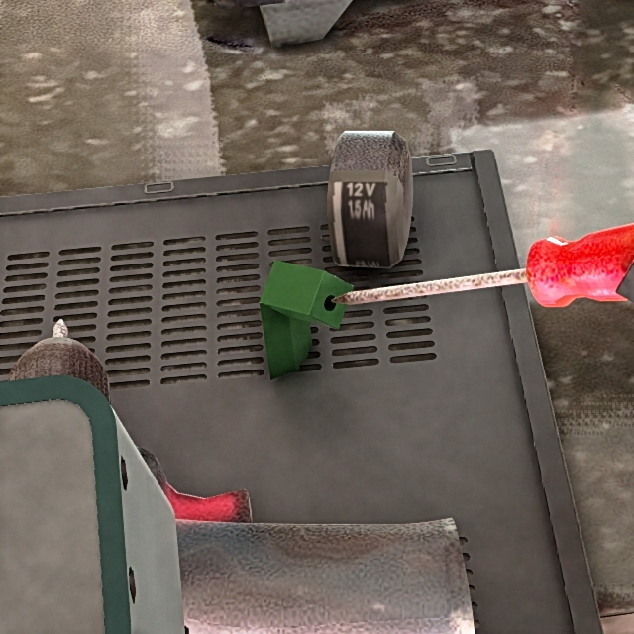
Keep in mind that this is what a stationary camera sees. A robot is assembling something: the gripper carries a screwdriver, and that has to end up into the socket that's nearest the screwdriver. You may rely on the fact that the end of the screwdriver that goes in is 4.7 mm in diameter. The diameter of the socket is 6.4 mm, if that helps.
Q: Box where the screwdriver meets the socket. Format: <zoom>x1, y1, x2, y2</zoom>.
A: <zoom>280, 250, 390, 360</zoom>
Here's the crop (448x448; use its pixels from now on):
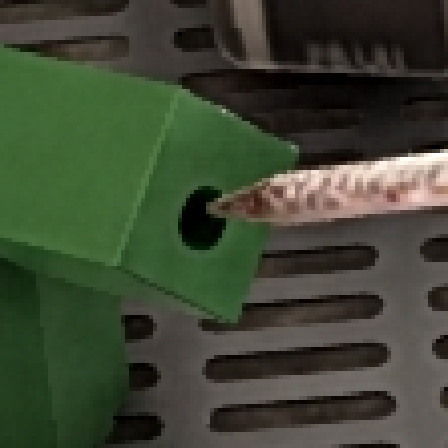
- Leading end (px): (210, 208)
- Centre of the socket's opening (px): (203, 219)
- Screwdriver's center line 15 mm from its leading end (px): (338, 192)
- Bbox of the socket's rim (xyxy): [179, 185, 227, 253]
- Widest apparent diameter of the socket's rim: 69 px
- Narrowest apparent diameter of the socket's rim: 47 px
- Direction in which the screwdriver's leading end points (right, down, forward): [-0.77, 0.09, 0.63]
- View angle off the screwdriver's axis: 52°
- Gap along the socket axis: 2.0 mm
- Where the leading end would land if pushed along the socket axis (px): (195, 205)
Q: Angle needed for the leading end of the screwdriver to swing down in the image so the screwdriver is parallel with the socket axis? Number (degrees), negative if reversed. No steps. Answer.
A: -16
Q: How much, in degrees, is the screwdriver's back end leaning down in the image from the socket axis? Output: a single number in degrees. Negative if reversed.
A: -16
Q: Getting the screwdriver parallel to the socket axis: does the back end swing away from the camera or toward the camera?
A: Toward
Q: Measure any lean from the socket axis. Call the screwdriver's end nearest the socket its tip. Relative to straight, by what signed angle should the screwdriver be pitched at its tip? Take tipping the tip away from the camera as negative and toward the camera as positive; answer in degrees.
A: -3°
